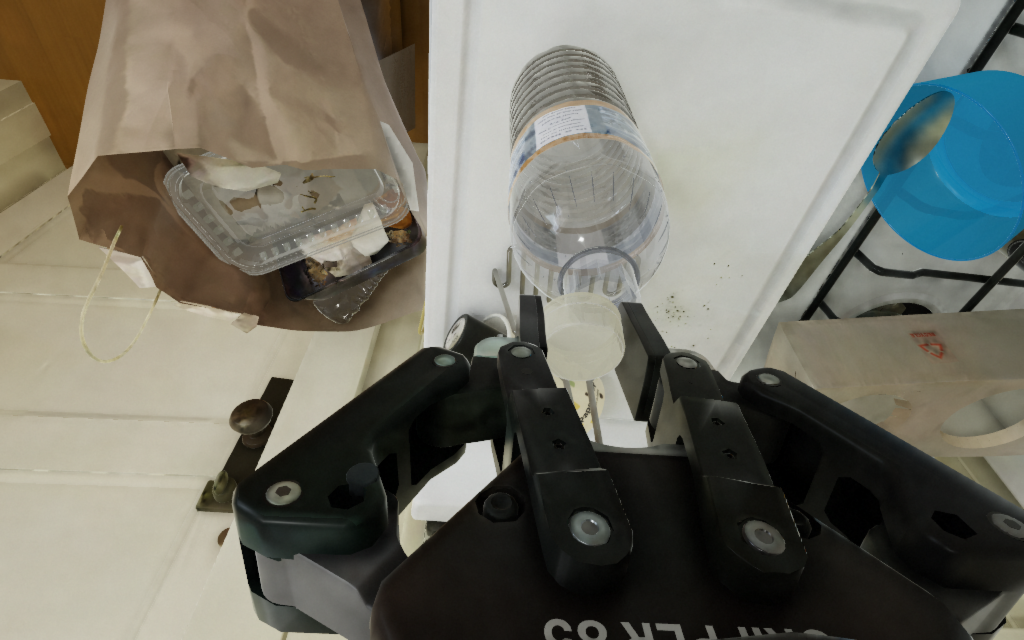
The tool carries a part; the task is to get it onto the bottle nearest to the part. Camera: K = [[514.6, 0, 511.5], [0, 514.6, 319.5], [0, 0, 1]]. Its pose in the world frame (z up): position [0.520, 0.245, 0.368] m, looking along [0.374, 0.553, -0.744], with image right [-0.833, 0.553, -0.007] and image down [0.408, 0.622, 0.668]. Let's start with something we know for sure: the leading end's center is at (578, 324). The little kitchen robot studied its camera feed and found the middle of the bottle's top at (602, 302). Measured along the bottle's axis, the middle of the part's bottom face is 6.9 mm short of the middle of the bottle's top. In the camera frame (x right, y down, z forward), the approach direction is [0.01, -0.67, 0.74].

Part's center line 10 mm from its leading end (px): (580, 346)
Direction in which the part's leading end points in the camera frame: [0.01, -0.67, 0.74]
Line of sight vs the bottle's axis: 41 degrees
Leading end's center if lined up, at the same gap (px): (605, 316)
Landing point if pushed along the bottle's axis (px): (576, 311)
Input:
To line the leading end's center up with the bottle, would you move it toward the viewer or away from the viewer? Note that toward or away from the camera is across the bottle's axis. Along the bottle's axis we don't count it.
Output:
Toward
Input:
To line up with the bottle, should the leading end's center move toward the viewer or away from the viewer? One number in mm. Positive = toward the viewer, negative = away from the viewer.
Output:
1.8
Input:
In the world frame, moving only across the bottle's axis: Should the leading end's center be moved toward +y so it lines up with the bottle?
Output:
Yes
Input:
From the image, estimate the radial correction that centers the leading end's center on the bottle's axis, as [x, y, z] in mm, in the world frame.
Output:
[-9.0, 1.5, 0.0]
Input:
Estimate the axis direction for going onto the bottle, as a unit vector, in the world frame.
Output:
[0.00, 0.00, -1.00]
